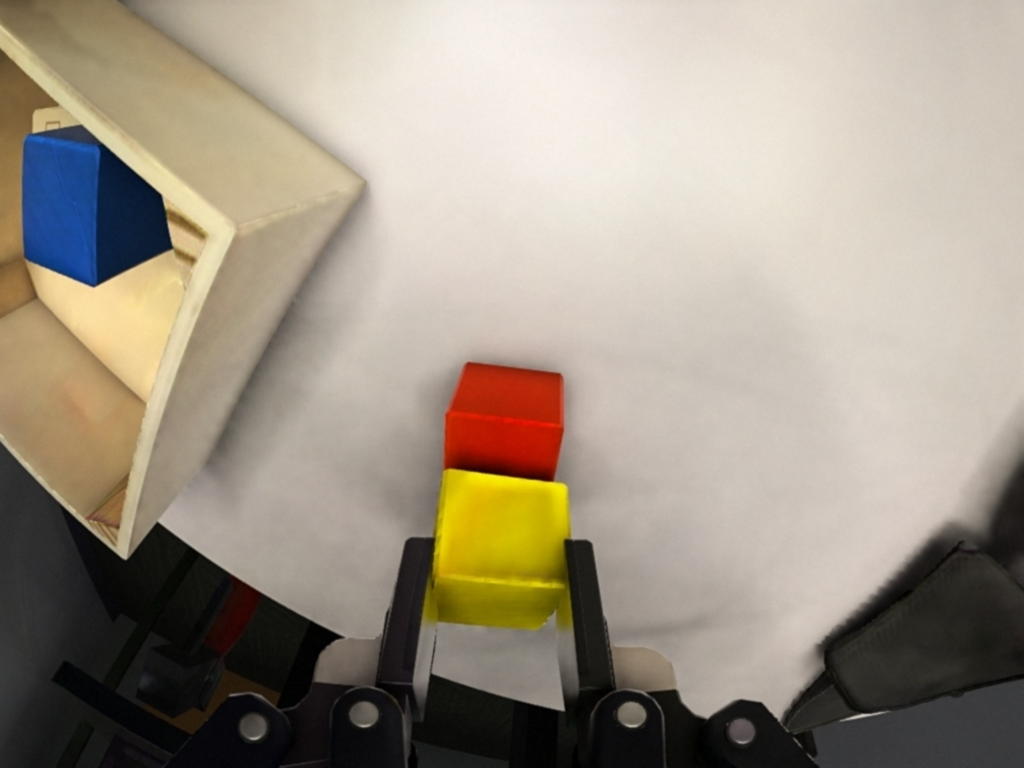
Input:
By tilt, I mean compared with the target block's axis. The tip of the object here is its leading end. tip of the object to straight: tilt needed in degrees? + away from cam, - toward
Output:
+14°
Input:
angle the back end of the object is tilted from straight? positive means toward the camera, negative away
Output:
-14°
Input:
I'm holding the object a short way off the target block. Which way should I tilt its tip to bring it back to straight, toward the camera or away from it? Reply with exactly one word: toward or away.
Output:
away
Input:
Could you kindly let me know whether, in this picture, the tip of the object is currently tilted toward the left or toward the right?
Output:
The tip is tilted toward the left.
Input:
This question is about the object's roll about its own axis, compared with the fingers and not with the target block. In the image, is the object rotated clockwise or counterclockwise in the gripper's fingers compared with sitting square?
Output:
clockwise
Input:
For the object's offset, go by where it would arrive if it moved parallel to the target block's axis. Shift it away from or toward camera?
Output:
Toward
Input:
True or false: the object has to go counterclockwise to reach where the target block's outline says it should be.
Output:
True.
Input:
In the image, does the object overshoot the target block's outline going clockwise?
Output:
Yes.
